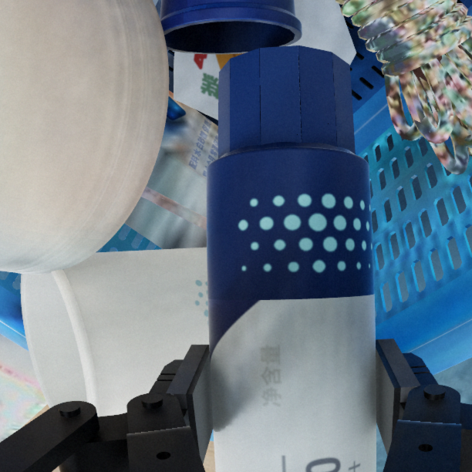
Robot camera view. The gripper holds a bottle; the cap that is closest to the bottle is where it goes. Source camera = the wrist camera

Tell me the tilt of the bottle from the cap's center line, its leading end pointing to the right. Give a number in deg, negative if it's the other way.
1

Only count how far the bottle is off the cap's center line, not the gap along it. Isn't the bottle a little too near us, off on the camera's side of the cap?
Yes

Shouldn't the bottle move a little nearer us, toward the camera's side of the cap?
No

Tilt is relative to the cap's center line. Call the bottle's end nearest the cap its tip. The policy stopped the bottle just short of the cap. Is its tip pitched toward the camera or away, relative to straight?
Its tip is pitched away from the camera.

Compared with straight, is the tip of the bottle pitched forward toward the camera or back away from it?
The tip is pitched back away from the camera.

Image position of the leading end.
[285, 74]

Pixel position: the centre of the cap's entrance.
[227, 39]

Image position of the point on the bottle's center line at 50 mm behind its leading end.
[289, 231]

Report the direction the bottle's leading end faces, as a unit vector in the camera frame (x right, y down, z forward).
[-0.03, -1.00, 0.09]

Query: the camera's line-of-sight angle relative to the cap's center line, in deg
76°

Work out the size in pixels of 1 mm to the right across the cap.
3.1

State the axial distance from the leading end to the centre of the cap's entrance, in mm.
12.8 mm

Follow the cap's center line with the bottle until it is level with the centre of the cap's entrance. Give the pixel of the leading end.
[283, 35]

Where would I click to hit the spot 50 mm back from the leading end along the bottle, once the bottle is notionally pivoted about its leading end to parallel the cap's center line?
[290, 230]

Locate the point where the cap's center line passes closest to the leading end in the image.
[228, 77]
